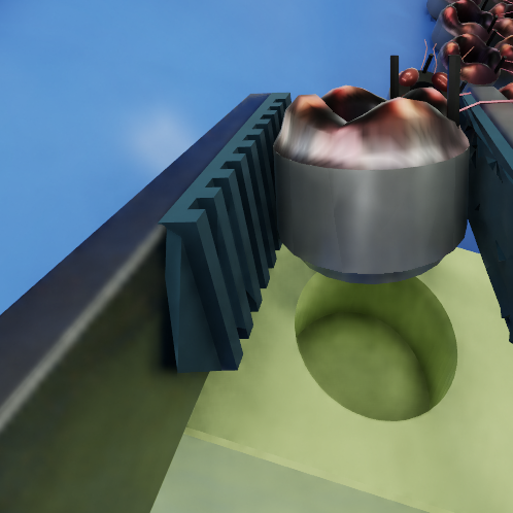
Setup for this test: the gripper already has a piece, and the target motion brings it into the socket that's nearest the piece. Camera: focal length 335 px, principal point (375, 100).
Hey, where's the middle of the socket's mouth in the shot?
(377, 320)
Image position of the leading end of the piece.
(372, 232)
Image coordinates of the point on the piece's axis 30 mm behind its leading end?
(371, 81)
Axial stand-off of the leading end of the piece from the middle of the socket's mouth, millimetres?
25.0 mm
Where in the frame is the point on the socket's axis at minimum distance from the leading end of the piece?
(408, 232)
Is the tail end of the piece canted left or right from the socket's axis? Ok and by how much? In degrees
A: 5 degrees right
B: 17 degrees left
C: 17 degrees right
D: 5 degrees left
B
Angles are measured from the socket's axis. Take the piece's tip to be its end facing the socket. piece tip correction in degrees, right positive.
-17
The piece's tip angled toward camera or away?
toward
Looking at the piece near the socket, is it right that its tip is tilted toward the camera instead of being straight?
Yes
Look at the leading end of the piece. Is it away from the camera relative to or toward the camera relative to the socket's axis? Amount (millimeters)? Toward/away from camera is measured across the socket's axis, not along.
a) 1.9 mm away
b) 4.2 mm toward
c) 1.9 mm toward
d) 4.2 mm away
b
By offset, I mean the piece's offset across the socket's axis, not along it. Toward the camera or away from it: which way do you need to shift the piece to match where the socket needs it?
Away
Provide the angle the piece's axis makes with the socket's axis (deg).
18 degrees
